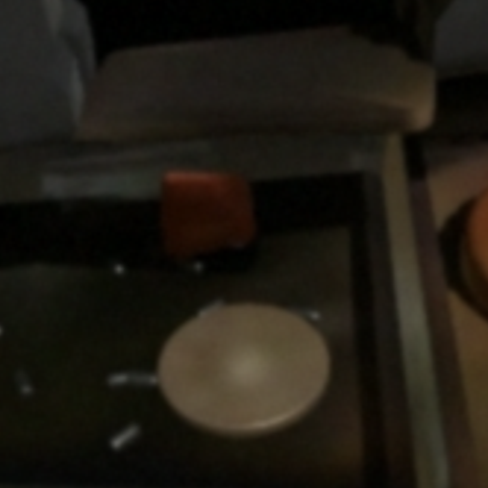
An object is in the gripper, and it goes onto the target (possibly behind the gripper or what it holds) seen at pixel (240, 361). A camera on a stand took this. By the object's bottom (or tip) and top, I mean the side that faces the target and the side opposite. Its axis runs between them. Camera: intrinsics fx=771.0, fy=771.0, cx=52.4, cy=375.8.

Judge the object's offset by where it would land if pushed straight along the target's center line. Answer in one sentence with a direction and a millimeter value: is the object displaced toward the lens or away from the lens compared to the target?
It is displaced 3 mm away from the lens.
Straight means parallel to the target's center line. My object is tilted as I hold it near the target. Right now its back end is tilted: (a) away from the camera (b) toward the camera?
a
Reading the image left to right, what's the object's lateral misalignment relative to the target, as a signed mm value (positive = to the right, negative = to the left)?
+3 mm
